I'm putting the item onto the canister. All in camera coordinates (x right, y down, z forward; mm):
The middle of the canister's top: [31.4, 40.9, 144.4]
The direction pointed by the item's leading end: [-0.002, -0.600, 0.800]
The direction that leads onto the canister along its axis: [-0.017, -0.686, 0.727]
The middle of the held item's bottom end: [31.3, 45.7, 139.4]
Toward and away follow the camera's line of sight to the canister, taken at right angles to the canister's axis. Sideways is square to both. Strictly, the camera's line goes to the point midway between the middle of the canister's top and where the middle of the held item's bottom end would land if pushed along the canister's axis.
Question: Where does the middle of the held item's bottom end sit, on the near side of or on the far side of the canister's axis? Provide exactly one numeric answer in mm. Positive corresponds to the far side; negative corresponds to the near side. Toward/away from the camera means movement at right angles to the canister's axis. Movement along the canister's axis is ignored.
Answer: 0
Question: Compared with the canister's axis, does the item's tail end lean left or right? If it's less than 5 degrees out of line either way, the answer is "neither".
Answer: neither
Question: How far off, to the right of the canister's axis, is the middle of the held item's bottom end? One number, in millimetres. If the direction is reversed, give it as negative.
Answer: 0
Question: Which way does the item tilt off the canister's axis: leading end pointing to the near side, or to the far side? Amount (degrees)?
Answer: Far side, 7 degrees
